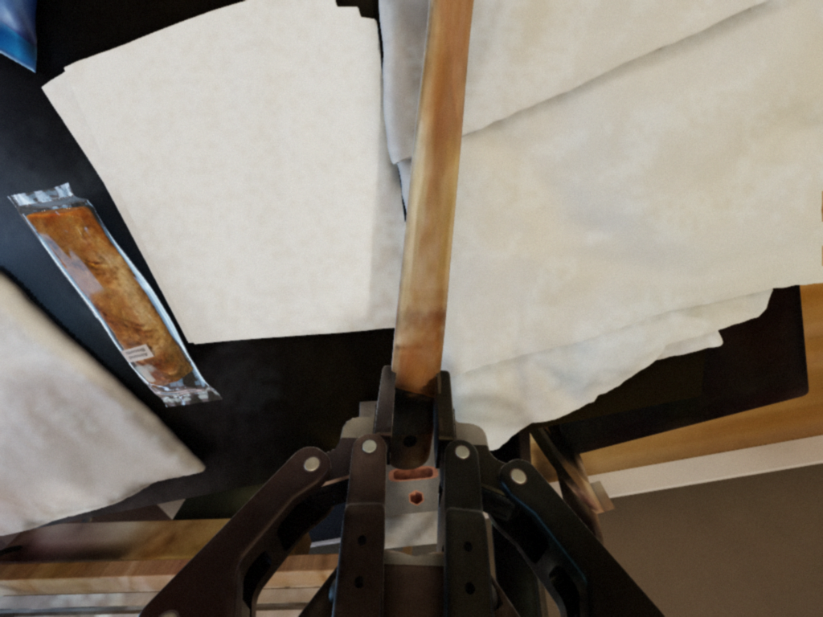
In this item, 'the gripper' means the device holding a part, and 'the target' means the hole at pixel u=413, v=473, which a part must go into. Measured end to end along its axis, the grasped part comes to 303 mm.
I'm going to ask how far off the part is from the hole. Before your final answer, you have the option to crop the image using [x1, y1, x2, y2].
[240, 360, 490, 610]
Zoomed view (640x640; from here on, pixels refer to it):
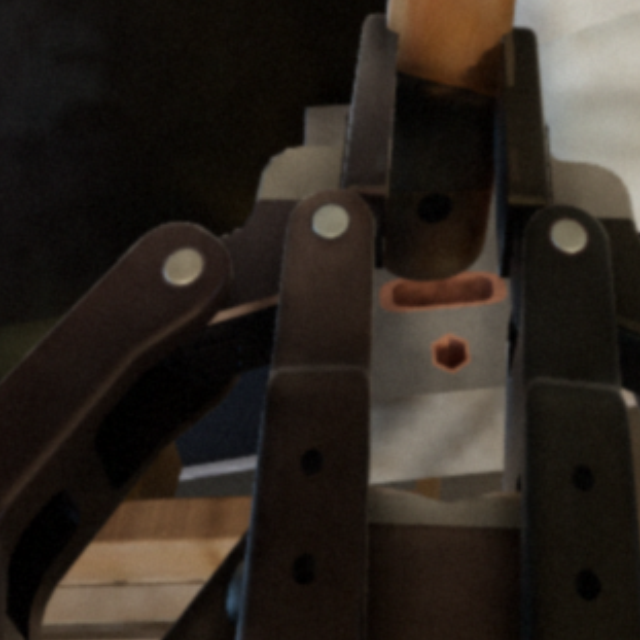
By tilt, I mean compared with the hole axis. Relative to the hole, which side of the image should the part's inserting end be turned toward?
Right
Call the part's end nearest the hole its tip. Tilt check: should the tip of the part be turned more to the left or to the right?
right
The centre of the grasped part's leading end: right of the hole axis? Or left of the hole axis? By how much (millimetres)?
3.6 mm left
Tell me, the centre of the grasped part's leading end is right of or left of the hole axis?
Left
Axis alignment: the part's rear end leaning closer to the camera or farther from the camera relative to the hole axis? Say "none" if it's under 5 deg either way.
none
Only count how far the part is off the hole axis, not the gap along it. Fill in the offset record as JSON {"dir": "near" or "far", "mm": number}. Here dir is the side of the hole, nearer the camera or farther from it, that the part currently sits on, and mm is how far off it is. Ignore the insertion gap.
{"dir": "near", "mm": 13.2}
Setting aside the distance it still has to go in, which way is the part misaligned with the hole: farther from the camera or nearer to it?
Nearer
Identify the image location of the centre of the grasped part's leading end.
(426, 268)
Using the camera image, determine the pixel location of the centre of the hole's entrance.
(442, 290)
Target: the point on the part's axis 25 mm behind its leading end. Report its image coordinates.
(434, 177)
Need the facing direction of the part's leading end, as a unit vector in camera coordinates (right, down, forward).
[-0.07, 0.91, 0.41]
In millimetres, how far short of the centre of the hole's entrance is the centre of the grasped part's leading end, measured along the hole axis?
24.2 mm
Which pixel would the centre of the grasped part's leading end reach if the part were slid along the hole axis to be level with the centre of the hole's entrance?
(426, 342)
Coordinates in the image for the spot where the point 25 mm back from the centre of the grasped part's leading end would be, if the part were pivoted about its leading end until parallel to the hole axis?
(427, 181)
